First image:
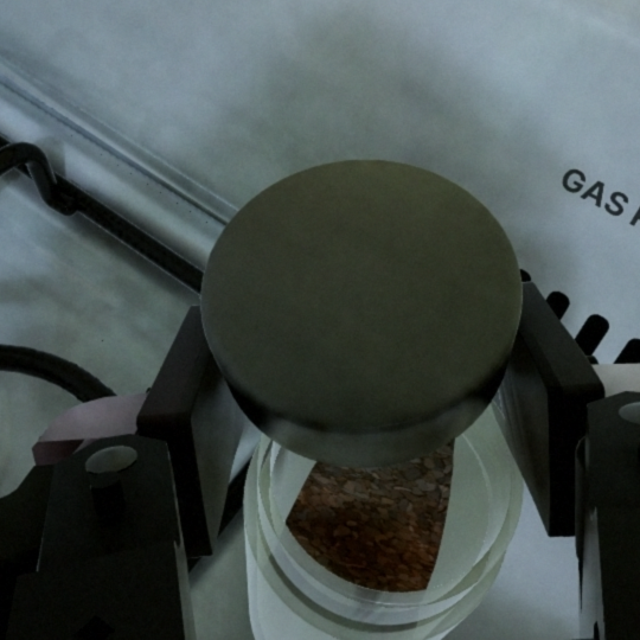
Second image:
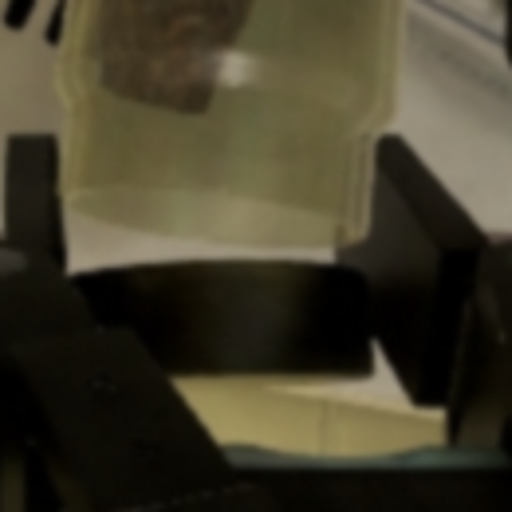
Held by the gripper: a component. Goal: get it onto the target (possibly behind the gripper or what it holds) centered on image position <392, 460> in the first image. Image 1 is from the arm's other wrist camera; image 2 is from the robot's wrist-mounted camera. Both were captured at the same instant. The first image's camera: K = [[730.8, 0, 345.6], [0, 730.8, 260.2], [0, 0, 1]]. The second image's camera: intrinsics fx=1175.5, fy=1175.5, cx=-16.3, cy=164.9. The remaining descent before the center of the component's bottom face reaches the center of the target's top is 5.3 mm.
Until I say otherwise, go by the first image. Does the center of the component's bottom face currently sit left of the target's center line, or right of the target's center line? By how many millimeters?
9.4 mm left
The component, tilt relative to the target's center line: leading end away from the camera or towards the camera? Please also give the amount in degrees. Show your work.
Leading end at [363, 327]
10 mm back along its center line: [360, 292]
If it were straight, that would be at [371, 289]
The difference has a component of 5.4 px towards the camera
At about 5.86 px/mm, that's 5.4 / 5.86 = 0.9 mm
Its back end leans asin(0.9 / 10) = 5° that way, so its leading end points away from the camera
Final answer: 5° away
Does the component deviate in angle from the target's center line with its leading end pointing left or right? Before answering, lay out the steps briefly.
Leading end at [363, 327]
10 mm back along its center line: [360, 292]
If it were straight, that would be at [371, 289]
The difference has a component of 9.8 px left
At about 7.15 px/mm, that's 9.8 / 7.15 = 1.4 mm
Its back end leans asin(1.4 / 10) = 8° that way, so its leading end points right
Final answer: Right
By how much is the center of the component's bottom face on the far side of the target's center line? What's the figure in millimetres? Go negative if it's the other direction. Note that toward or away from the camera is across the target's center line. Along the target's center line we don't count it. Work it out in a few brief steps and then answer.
The first image: leading end at [363, 327], target at [392, 460]
The second image: leading end at [202, 280], target at [207, 221]
Let g be the gap along the axis, d the offset away from the first image's camera, and s the offset to the right in the first image
s ≈ -9.4 mm
In the first image it looks 16.4 mm out along the axis: 0.4 g + 0.91 d + 0.1 s = 16.4
In the second image it looks 8.2 mm out along the axis: 0.99 g + 0.14 d - 0.07 s = 8.2
Solving: g = 5.2 mm, d = 16.7 mm
Final answer: 16.7
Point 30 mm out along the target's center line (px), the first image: [432, 356]
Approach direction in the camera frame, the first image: [-0.10, 0.60, 0.80]
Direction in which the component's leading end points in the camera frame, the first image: [0.06, 0.56, 0.83]
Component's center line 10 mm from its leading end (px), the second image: [206, 353]
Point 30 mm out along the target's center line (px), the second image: [178, 467]
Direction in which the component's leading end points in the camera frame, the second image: [-0.01, -0.97, 0.22]
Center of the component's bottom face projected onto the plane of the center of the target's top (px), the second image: [207, 243]
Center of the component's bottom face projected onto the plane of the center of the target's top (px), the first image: [359, 345]
